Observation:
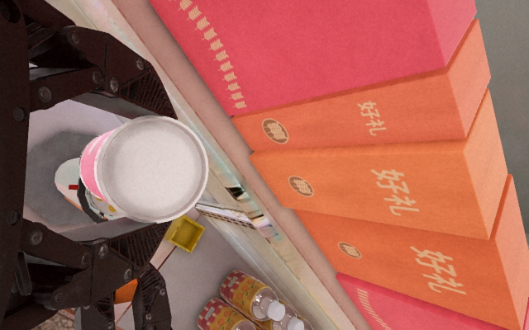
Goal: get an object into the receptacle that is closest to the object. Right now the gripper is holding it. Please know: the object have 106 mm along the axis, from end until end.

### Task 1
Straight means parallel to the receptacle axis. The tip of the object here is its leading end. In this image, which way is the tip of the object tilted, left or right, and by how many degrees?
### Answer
Right, 3 degrees
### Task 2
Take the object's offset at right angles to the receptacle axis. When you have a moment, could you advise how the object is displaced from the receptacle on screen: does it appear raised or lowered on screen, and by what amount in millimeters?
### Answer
Raised, 22.8 mm
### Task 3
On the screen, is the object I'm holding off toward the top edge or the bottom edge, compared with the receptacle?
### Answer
top
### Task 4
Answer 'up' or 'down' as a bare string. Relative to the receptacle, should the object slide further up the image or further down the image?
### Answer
down
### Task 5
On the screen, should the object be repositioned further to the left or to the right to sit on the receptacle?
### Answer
It should be repositioned further to the right.
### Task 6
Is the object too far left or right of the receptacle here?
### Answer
left
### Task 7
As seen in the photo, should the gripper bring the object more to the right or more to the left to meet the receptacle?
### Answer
It should bring it more to the right.
